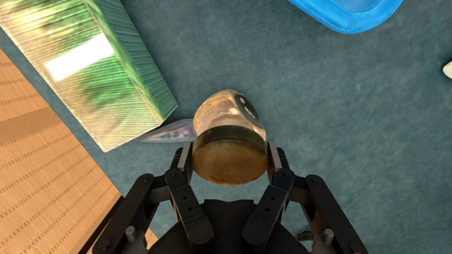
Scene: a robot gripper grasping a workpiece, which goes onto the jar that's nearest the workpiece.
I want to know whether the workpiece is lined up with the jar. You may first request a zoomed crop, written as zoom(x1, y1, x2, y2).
zoom(170, 90, 310, 230)
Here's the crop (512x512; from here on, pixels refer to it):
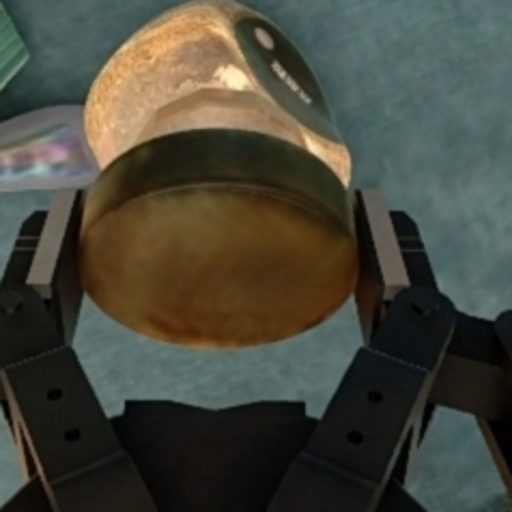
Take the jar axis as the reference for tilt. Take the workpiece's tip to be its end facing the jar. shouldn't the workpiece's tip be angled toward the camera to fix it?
no
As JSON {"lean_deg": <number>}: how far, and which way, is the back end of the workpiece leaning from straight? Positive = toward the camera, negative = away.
{"lean_deg": -26}
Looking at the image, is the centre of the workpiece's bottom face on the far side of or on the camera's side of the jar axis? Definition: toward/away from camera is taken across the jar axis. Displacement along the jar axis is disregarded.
camera's side
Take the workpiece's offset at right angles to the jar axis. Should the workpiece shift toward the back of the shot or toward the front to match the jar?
Toward the back
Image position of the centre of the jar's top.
(221, 195)
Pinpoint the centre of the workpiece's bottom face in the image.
(218, 219)
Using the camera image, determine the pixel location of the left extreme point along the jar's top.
(122, 197)
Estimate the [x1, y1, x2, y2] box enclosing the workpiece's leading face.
[85, 125, 352, 294]
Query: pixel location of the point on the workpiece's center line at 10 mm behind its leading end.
(217, 252)
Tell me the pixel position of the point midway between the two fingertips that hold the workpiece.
(218, 221)
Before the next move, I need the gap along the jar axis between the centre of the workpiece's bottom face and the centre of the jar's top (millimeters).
36.4
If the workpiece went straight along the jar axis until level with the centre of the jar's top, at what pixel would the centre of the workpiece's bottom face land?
(217, 165)
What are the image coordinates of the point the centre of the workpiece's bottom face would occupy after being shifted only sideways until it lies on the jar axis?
(223, 254)
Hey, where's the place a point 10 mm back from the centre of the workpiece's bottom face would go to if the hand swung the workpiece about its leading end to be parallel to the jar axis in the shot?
(218, 238)
